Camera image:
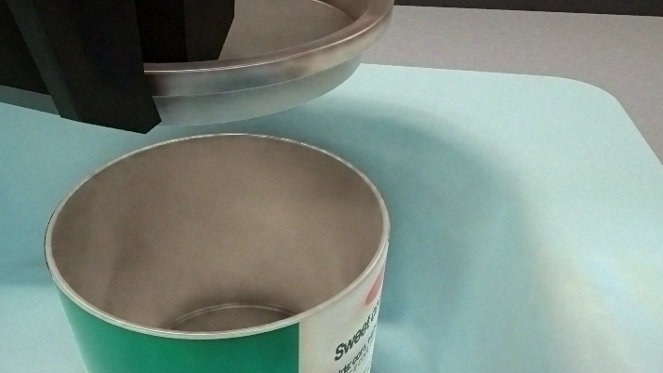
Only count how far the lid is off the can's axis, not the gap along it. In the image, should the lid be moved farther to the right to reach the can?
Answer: Yes
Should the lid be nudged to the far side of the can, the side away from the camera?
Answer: No
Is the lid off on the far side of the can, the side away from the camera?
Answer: Yes
